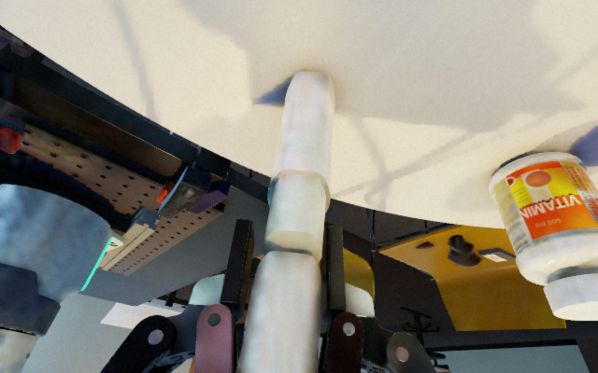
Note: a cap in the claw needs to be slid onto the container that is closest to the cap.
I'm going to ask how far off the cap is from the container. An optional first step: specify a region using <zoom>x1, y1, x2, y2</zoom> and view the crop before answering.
<zoom>180, 163, 390, 373</zoom>
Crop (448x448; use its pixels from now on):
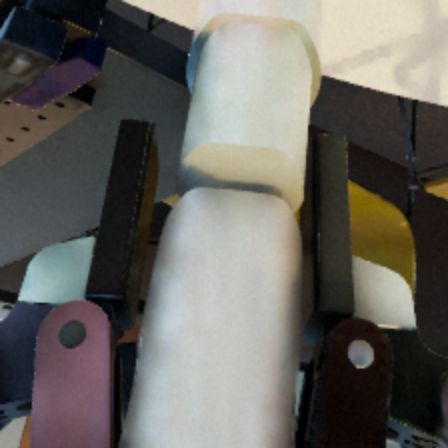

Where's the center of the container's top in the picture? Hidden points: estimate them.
x=240, y=194

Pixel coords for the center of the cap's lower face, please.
x=231, y=248

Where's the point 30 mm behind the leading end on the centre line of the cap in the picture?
x=212, y=410

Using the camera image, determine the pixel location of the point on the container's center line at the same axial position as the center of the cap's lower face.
x=237, y=221

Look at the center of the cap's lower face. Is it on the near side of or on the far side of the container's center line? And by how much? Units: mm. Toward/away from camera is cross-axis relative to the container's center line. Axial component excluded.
Far side, 15.8 mm

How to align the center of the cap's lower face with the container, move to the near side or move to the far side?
Near side

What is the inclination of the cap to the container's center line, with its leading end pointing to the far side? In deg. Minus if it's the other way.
8.2

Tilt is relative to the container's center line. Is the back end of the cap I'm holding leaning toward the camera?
Yes.

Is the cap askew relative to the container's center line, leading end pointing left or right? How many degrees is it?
0.0°

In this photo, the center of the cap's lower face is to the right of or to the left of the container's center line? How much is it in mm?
Left, 0.6 mm
